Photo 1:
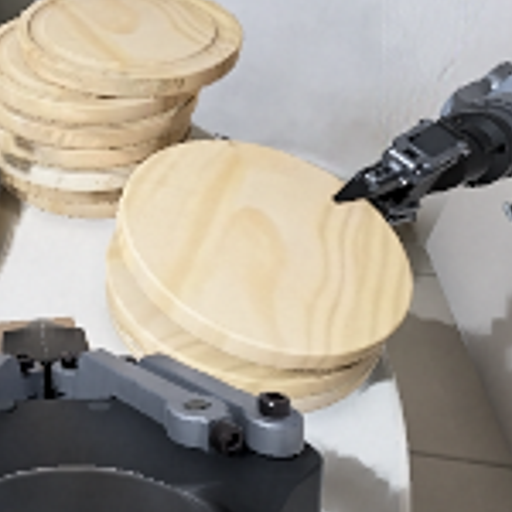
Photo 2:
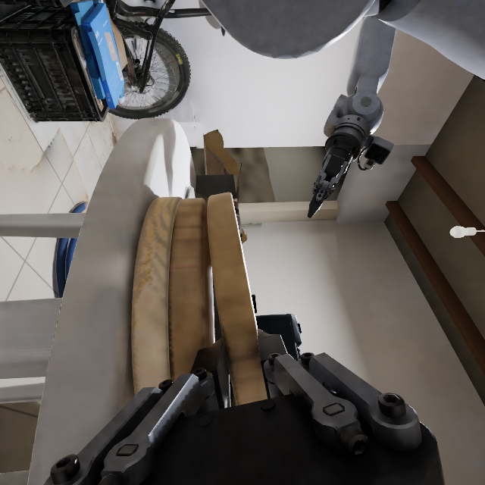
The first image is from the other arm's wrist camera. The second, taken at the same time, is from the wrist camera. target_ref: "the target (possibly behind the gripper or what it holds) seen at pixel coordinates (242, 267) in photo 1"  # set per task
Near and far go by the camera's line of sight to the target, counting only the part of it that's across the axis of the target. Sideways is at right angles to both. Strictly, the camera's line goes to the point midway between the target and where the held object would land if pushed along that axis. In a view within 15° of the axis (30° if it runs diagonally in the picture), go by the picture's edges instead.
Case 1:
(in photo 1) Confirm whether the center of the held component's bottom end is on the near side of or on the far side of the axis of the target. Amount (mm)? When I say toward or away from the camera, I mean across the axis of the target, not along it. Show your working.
Photo 1: leading end at (254,248), target at (242,267)
Photo 2: leading end at (231,308), target at (210,311)
Let g be the gap along the axis, d the offset away from photo 1's camera, and s the offset to the right in photo 1
s ≈ 4.2 mm
In photo 1 it looks 15.7 mm out along the axis: 0.74 g + 0.67 d = 15.7
In photo 2 it looks 19.3 mm out along the axis: 1.0 g - 0.03 d - 0.03 s = 19.3
Solving: g = 19.5 mm, d = 1.9 mm
=> 1.9 mm to the far side
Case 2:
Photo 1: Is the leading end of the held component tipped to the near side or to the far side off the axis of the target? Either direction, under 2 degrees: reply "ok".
ok
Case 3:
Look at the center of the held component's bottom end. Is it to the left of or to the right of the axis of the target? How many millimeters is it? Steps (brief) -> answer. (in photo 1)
Leading end at (254,248), target at (242,267)
Gap along the axis ≈ 19.5 mm
Pushed straight on, it lands at (249,267)
Its miss has a component of 5.9 px right
Scale that way ≈ 1.42 px/mm
Offset = 5.9 / 1.42 = 4.2 mm
=> 4.2 mm right
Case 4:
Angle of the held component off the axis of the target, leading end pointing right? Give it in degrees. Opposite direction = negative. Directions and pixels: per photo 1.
-9
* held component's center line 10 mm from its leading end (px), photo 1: (259,238)
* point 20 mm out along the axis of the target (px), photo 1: (248,247)
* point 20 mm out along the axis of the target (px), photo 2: (232,310)
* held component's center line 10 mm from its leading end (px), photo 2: (242,306)
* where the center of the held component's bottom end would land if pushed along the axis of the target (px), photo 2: (210,310)
